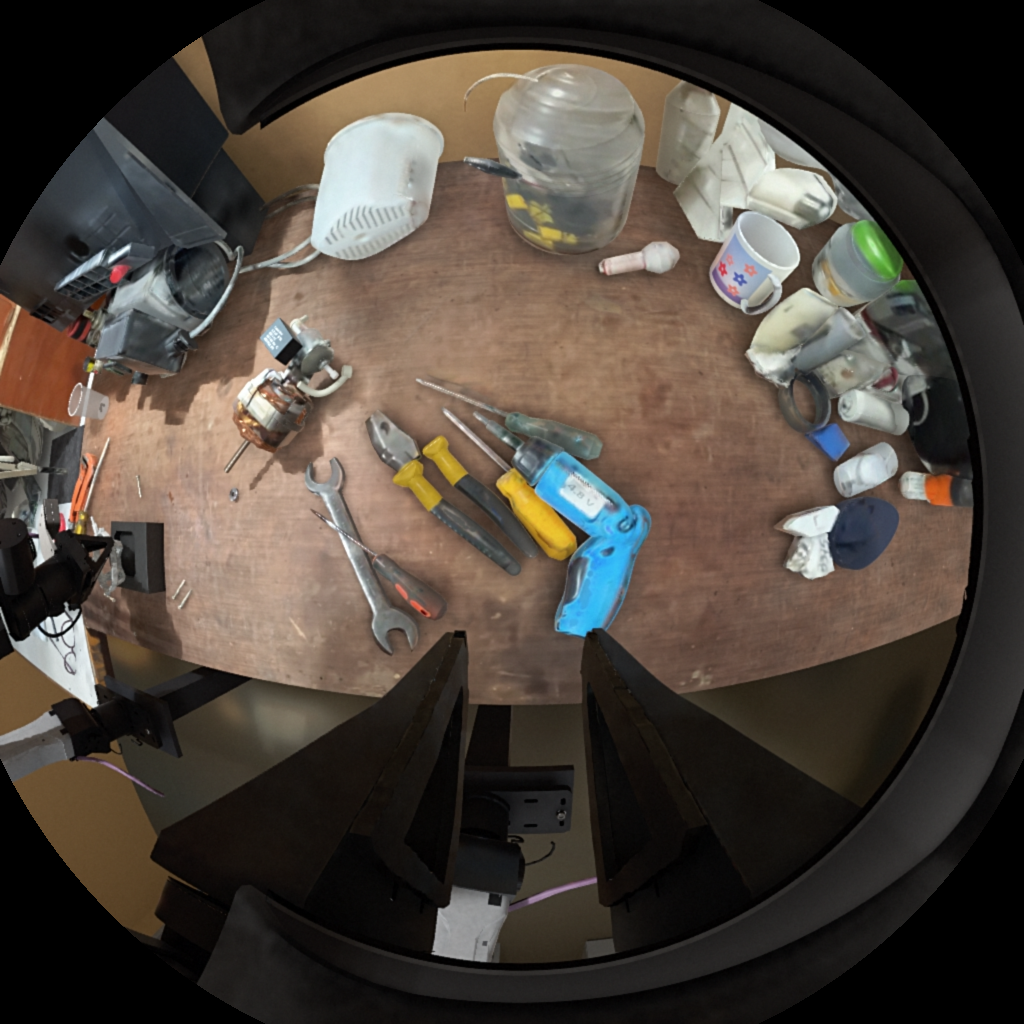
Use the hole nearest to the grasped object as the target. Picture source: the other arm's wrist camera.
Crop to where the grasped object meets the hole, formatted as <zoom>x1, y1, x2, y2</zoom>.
<zoom>80, 480, 200, 600</zoom>
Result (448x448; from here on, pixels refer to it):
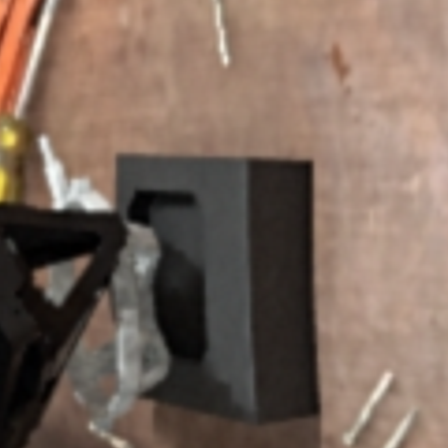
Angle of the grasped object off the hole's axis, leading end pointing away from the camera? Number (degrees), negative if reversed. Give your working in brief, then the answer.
If it were straight, the grasped object would be seen about 59° from end-on
It's seen about 67° from end-on
Its rear end leans 67 - 59 = 8° further from the camera, so its leading end points nearer to the camera
So: -8
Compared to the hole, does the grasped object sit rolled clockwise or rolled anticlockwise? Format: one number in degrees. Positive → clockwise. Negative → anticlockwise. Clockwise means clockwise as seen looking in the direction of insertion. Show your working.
Across its leading end, its midline runs from (133, 225) to (147, 371)
Matched to the hole, that would run from (133, 225) to (147, 371)
So it's rolled about 0°
So: 0
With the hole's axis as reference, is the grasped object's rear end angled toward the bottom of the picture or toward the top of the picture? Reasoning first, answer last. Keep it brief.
Leading end at (139, 299)
20 mm back along its center line: (100, 304)
If it were straight, that would be at (102, 301)
The difference has a component of 2.9 px toward the bottom of the picture
At about 2.58 px/mm, that's 2.9 / 2.58 = 1.1 mm
Its rear end leans asin(1.1 / 20) = 3° that way, so its leading end points toward the top of the picture
So: down
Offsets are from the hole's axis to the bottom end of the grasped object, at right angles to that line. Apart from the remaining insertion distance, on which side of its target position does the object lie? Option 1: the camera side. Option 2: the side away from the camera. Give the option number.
2
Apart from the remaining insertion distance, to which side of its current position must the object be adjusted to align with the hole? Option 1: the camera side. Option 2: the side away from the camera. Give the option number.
1
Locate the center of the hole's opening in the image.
(165, 276)
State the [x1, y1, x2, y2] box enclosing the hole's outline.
[127, 188, 209, 370]
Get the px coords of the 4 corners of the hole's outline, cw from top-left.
(127, 188), (204, 193), (209, 370), (131, 354)
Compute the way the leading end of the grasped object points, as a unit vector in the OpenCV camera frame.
[0.15, -0.03, 0.99]
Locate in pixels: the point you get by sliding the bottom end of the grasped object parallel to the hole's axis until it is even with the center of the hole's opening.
(153, 298)
